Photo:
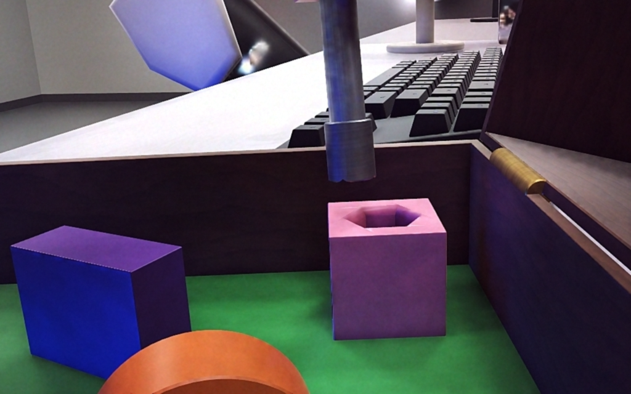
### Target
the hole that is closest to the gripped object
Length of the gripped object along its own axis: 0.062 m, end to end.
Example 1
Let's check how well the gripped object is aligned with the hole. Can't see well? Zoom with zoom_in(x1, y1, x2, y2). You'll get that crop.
zoom_in(160, 0, 470, 310)
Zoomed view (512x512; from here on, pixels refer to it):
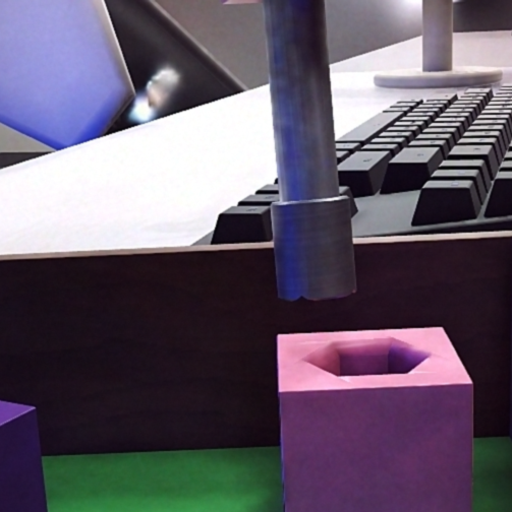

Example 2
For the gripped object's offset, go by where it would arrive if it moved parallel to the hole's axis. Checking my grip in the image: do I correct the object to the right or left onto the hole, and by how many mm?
Right, 6.8 mm

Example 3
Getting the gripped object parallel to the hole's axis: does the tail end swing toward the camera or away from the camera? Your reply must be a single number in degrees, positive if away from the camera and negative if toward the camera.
-8

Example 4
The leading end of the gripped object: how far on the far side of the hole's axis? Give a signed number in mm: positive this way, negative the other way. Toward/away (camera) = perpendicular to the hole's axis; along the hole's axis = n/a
2.7

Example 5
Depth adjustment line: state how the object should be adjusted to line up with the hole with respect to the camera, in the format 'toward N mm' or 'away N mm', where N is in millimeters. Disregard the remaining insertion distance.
toward 2.7 mm

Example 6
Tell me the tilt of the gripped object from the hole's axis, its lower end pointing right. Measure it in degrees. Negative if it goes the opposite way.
3

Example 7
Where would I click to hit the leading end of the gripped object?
[317, 295]

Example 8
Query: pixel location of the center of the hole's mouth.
[366, 356]

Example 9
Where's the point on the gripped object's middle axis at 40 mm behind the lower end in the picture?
[294, 13]

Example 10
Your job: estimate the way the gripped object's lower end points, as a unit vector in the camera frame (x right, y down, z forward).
[0.09, 0.99, 0.14]

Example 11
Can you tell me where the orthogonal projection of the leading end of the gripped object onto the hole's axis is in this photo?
[365, 299]

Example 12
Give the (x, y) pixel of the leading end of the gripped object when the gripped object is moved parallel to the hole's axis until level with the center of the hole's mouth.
[319, 351]
